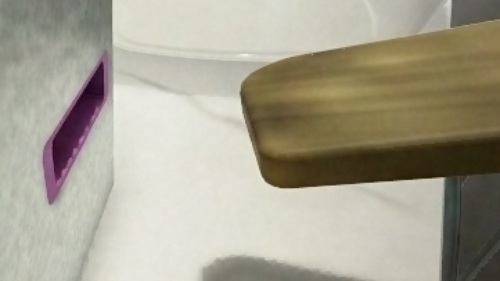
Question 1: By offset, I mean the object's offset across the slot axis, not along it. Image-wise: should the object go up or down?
Down
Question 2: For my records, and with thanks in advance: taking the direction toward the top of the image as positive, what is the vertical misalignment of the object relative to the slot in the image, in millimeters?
+2.4 mm
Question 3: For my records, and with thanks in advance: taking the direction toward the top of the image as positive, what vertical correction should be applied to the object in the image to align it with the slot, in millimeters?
-2.4 mm
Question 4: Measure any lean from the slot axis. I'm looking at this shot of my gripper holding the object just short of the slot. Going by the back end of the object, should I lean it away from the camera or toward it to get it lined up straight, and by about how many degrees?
Away from the camera, 6°
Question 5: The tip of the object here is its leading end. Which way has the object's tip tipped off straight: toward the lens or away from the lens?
Away from the lens, by 6°.
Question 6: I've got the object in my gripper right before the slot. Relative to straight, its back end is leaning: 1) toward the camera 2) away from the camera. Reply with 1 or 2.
1
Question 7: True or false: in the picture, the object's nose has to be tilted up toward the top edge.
True
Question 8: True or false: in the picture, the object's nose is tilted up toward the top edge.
False
